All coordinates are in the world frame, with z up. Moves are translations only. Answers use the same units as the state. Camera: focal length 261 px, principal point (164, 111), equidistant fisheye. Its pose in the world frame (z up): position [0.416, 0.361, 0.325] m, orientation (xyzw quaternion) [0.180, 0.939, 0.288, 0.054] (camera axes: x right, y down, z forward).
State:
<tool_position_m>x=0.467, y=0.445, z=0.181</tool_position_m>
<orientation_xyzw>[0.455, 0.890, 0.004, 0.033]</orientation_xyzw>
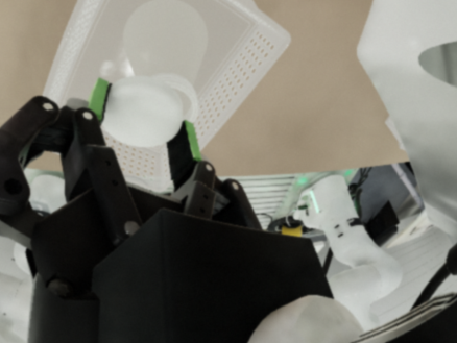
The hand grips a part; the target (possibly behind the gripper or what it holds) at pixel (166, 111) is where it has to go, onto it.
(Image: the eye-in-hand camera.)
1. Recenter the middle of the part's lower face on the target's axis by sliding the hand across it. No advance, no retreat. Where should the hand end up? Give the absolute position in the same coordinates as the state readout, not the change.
x=0.455, y=0.458, z=0.181
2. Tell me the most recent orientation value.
[0.455, 0.890, 0.004, 0.033]
